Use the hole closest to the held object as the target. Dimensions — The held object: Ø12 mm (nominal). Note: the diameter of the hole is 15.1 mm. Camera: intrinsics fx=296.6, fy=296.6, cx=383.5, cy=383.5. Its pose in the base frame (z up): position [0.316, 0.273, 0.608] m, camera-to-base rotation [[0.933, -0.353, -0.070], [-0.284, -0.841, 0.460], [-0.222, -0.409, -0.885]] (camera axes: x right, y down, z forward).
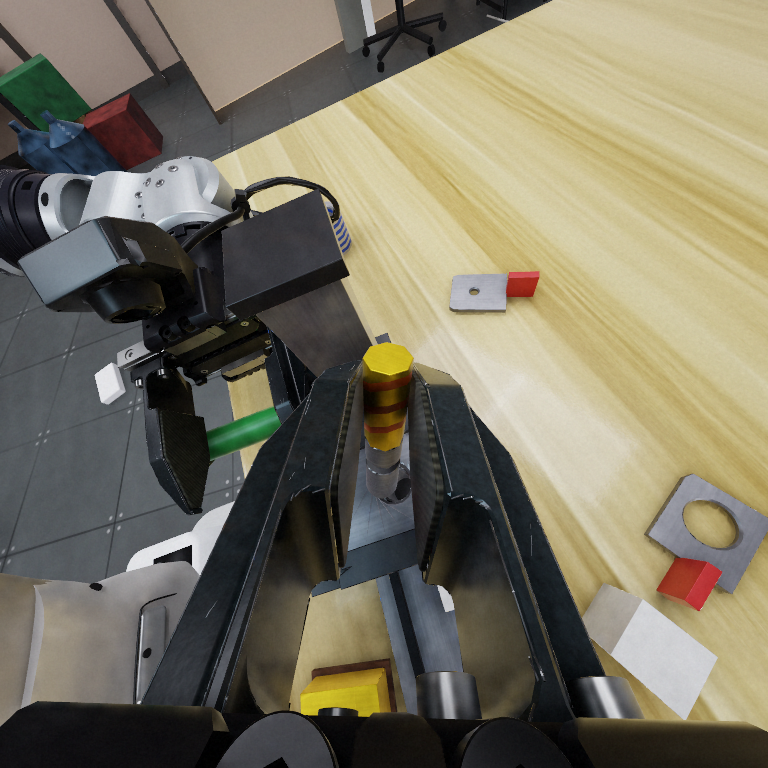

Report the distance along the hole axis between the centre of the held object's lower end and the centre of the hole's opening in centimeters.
Unclear from nearly end-on: probably 0.00 to 1.10 cm. A look from the side would settle it.
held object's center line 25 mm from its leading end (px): (383, 451)
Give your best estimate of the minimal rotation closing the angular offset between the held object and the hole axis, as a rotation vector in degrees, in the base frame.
[15, -19, 0]
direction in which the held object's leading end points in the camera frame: [-0.03, 0.71, 0.71]
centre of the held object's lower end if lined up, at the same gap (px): (388, 480)
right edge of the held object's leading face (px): (395, 487)
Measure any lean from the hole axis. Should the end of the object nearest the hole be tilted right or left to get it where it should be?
right
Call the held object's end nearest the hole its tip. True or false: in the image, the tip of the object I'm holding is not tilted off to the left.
False
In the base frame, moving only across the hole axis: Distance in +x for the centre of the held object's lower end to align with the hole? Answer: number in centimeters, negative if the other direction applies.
0.34
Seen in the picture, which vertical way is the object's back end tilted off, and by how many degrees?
Up, 20°
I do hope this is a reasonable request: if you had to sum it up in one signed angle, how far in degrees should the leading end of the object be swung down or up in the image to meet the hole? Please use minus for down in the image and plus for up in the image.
+20°
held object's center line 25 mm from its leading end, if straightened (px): (363, 477)
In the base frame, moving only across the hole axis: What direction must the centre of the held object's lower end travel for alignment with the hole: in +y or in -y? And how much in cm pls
0.10 cm +y
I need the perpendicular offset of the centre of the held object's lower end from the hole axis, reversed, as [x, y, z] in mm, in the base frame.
[3.4, 1.0, 0.0]
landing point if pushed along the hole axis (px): (386, 488)
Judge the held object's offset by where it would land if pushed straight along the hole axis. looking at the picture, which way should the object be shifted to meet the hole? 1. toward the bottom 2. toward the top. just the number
2
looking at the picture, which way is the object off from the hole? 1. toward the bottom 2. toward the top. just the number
1
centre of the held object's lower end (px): (381, 486)
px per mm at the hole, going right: 2.3
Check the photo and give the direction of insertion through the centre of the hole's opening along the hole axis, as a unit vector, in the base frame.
[0.00, 0.00, -1.00]
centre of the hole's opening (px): (392, 482)
